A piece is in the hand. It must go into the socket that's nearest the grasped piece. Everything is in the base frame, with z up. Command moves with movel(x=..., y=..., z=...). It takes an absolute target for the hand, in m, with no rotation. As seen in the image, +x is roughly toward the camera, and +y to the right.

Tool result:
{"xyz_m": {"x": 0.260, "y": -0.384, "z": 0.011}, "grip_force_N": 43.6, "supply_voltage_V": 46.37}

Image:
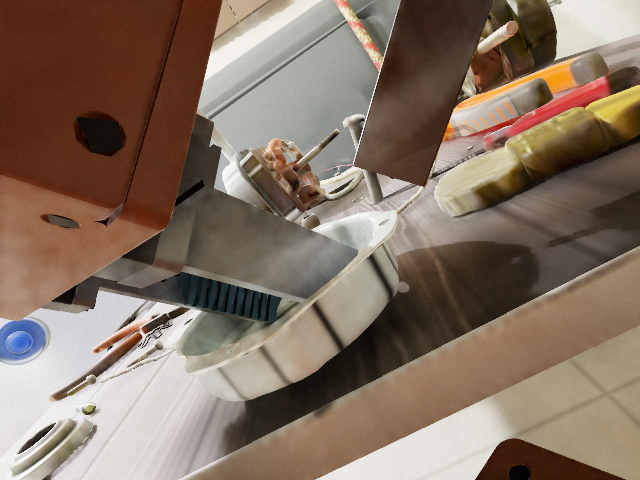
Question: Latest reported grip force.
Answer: 43.6 N
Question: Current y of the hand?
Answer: -0.384
